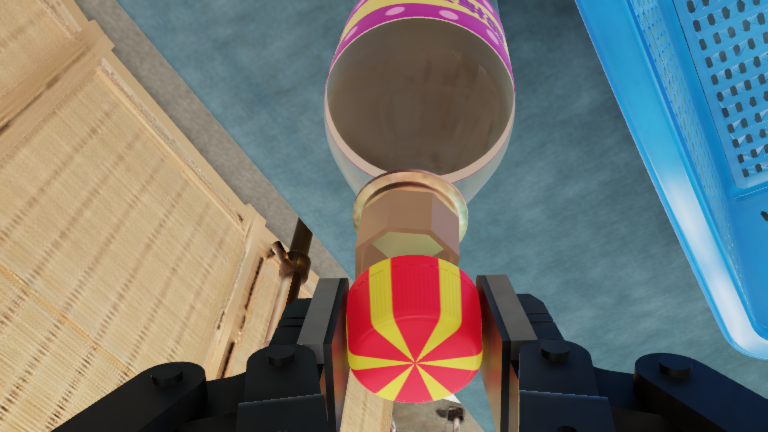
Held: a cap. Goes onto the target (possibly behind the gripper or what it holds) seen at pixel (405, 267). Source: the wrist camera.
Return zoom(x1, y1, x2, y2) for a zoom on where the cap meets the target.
zoom(290, 180, 500, 390)
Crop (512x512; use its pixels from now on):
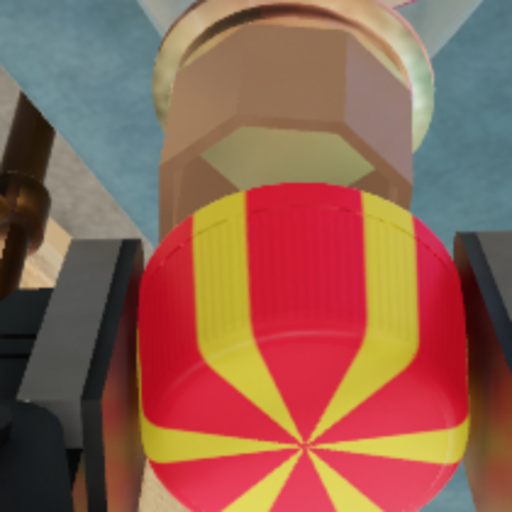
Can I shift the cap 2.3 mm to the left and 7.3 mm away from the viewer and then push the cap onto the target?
Not yet. That move goes the wrong way. Tilt the cap's back end 4° to the left and 3° away from the viewer, pivoting on its leading end. Move the cap 2.3 mm to the left and 7.3 mm toward the viewer. Then push it straight on.
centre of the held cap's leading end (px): (299, 306)
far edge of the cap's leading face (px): (291, 418)
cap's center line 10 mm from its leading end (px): (302, 380)
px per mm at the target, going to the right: 10.2
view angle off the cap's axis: 43°
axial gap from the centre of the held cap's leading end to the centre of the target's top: 5.1 mm
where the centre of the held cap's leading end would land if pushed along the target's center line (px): (301, 269)
